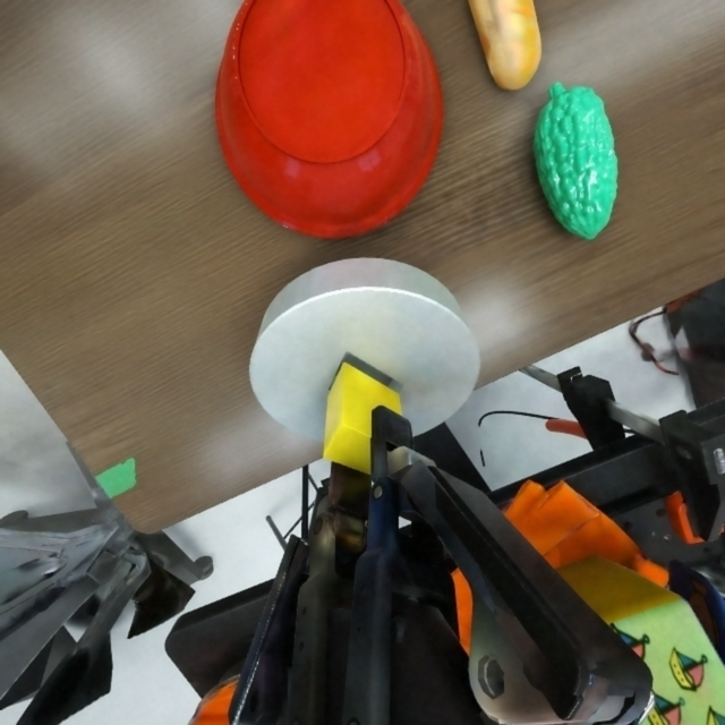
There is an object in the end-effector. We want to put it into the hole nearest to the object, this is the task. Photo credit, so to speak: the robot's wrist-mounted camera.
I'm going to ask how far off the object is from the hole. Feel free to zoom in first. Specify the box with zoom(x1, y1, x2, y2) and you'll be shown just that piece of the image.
zoom(270, 340, 470, 540)
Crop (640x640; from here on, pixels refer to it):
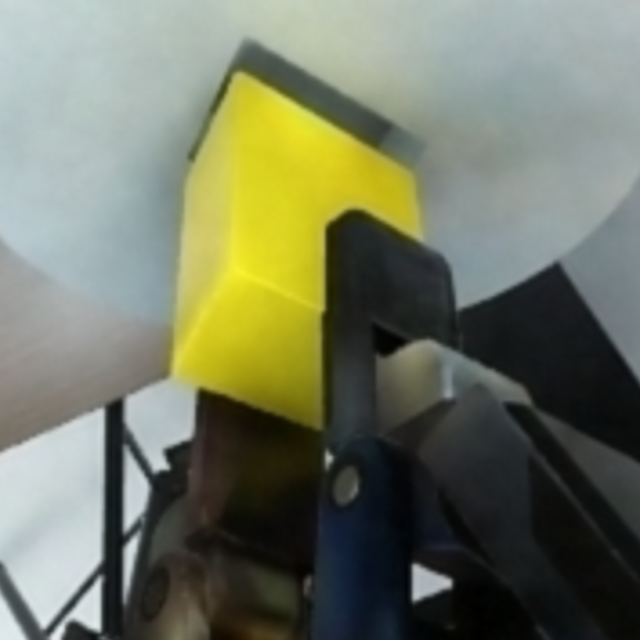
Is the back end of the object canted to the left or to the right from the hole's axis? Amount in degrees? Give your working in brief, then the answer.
Leading end at [299, 175]
30 mm back along its center line: [304, 324]
If it were straight, that would be at [307, 326]
The difference has a component of 3.5 px to the left
At about 6.53 px/mm, that's 3.5 / 6.53 = 0.5 mm
Its back end leans asin(0.5 / 30) = 1° that way, so its leading end points to the right
=> Left, 1°
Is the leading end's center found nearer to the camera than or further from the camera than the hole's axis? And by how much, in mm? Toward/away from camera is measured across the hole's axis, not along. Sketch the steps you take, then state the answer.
Leading end at [299, 175], hole at [307, 151]
Gap along the axis ≈ 2.2 mm
Pushed straight in, it lands at [298, 166]
Its miss has a component of 14.3 px further from the camera
Scale that way ≈ 3.75 px/mm
Offset = 14.3 / 3.75 = 3.8 mm
=> Further, 3.8 mm
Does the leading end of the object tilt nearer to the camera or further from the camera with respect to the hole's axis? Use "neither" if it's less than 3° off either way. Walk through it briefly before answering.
If it were straight, the object would be seen about 50° from end-on
It's seen about 49° from end-on
Its back end leans 50 - 49 = 1° nearer to the camera, so its leading end points further from the camera
=> neither
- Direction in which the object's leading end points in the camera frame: [-0.02, -0.68, 0.73]
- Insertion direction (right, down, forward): [-0.04, -0.69, 0.72]
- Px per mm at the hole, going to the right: 5.7
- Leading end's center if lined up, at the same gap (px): [308, 161]
